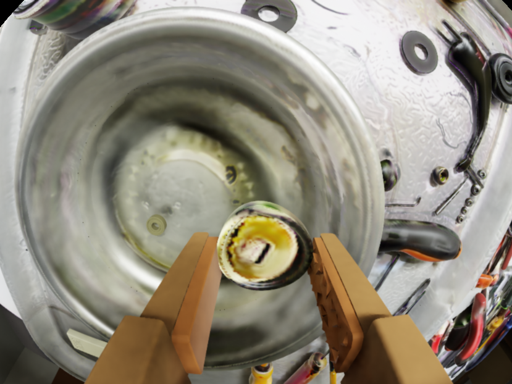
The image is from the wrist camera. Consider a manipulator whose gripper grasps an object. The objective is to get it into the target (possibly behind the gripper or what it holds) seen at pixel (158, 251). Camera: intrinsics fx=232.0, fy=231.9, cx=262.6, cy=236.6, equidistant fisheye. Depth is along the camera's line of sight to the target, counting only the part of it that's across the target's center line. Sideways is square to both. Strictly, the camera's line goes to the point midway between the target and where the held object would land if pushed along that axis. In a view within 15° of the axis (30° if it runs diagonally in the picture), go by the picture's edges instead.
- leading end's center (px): [261, 245]
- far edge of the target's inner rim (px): [145, 352]
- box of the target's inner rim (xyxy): [23, 30, 361, 363]
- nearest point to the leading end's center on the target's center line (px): [154, 257]
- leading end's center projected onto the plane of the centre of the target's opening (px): [261, 239]
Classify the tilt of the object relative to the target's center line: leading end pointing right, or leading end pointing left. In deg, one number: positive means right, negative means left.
-2
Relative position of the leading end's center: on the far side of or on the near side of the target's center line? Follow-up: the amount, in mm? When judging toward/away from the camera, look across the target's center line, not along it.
16 mm to the near side
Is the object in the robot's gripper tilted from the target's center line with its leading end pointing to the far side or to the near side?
near side
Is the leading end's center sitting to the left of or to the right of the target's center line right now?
right
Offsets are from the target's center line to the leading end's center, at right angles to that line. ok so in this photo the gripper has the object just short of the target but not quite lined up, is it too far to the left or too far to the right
too far to the right
